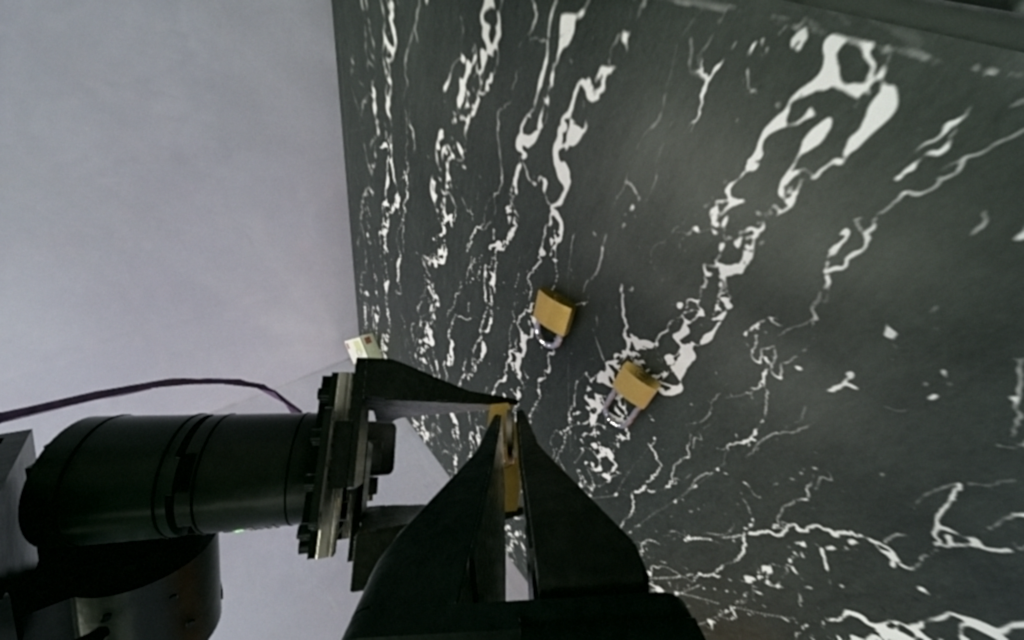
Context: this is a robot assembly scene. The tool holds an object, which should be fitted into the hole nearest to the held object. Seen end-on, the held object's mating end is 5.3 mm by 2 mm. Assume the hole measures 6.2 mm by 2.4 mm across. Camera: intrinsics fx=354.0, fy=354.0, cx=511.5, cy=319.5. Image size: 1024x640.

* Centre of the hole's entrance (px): (503, 454)
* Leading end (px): (514, 453)
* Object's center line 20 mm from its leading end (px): (512, 444)
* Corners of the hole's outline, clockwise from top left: (500, 448), (505, 447), (506, 461), (501, 462)
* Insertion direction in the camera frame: [0.05, 0.37, 0.93]
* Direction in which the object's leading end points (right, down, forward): [0.05, 0.52, 0.85]
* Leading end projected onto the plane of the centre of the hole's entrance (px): (514, 454)
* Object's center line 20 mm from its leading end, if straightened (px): (512, 452)
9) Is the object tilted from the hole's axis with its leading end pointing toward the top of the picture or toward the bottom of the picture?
Down
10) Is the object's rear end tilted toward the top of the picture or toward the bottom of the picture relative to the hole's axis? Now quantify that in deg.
9° up
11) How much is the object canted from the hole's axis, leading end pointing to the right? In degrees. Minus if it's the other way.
0
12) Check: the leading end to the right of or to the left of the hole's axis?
Right
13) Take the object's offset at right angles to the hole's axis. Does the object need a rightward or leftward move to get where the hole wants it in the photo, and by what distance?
Leftward, 5.4 mm
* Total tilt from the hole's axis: 9°
